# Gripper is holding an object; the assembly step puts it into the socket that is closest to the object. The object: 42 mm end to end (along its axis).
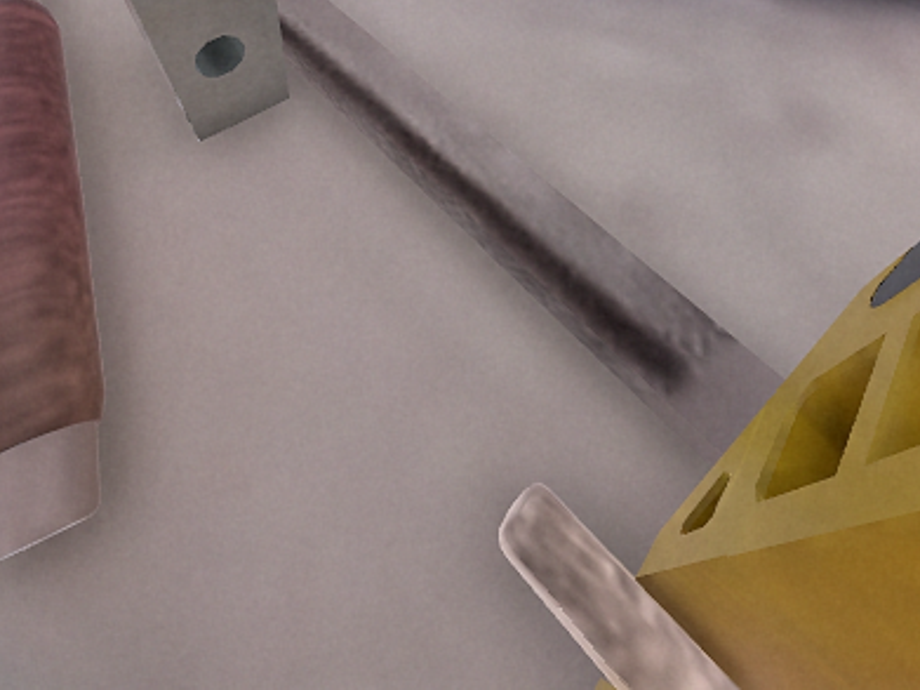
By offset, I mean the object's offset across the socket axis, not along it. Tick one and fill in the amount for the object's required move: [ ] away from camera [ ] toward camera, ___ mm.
Toward camera, 2.6 mm
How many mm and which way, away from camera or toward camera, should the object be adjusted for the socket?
2.6 mm toward the camera.
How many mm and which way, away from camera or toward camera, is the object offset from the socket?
2.6 mm away from the camera.
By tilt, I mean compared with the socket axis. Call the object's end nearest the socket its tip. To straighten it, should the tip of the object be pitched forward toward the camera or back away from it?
The tip should be pitched forward toward the camera.
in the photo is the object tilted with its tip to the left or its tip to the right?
left
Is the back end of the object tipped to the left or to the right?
right
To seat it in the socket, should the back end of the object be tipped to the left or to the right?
left
